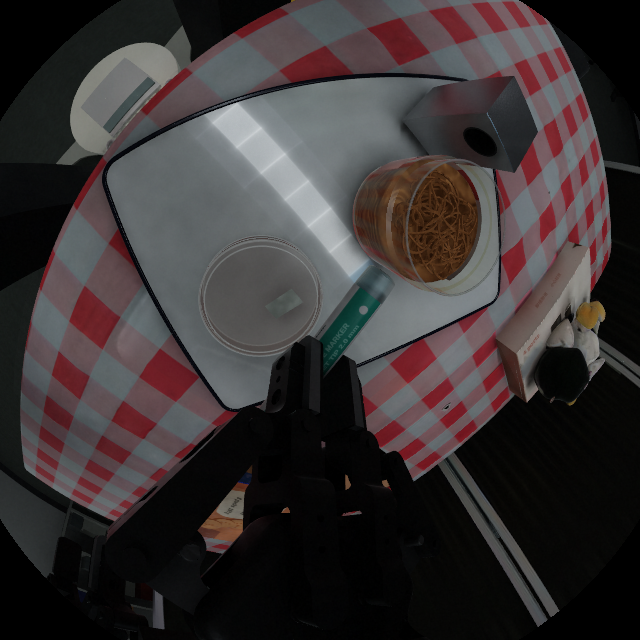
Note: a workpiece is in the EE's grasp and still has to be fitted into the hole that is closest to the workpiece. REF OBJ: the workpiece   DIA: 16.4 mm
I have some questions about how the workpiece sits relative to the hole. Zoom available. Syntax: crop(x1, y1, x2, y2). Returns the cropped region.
crop(200, 60, 570, 430)
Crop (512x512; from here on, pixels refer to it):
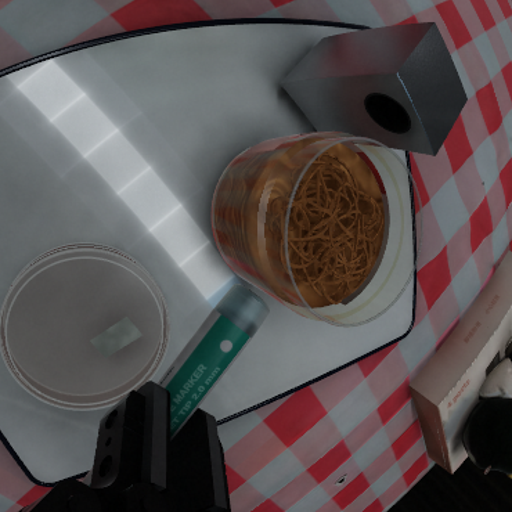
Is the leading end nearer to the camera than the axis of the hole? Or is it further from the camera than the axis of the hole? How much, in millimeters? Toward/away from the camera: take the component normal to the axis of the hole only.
nearer, 9.7 mm
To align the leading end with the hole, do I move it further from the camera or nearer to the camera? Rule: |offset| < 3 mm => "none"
further
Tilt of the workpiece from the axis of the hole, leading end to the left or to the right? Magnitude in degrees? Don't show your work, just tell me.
left, 0.9 deg
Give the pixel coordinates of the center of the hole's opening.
[387, 113]
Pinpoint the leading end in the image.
[253, 295]
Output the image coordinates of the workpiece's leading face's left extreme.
[235, 281]
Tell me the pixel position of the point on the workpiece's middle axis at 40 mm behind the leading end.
[182, 389]
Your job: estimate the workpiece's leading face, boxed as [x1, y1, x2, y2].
[235, 281, 272, 309]
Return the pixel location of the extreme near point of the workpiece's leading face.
[255, 292]
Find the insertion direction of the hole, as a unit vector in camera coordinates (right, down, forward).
[0.59, -0.77, -0.23]
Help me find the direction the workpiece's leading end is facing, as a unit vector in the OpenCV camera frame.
[0.60, -0.79, -0.15]
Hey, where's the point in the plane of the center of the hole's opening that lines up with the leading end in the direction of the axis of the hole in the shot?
[396, 103]
